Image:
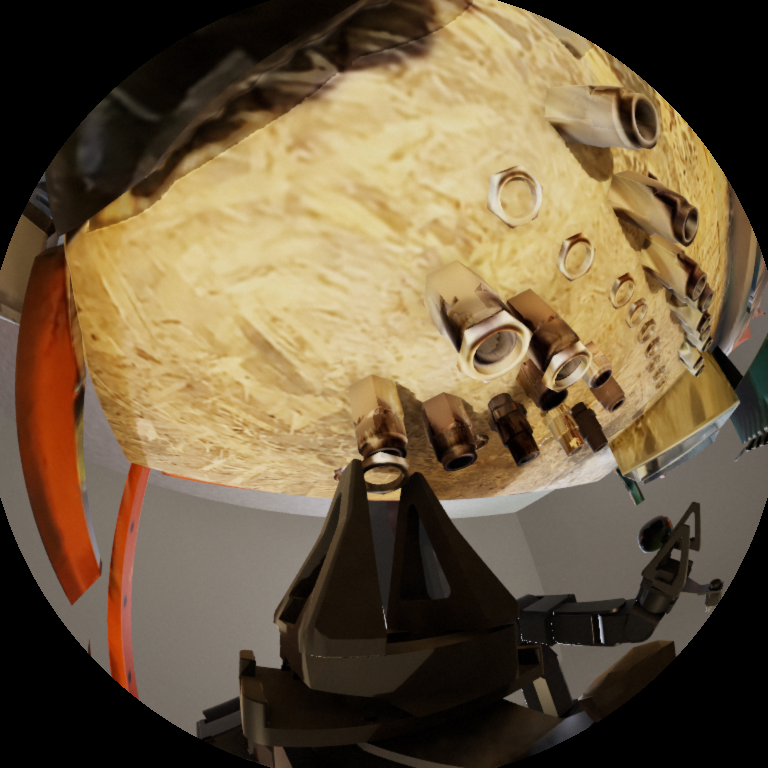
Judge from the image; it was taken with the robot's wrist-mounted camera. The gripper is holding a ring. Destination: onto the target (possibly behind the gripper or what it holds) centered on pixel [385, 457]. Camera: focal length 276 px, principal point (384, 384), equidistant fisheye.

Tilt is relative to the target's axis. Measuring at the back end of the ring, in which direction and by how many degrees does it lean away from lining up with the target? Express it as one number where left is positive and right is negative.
+2°

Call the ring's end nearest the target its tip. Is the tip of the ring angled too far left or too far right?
Too far right

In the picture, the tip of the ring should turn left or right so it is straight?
left

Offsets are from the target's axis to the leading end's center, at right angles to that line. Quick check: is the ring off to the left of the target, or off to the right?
It's off to the left.

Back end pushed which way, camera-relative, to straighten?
Away from the camera.
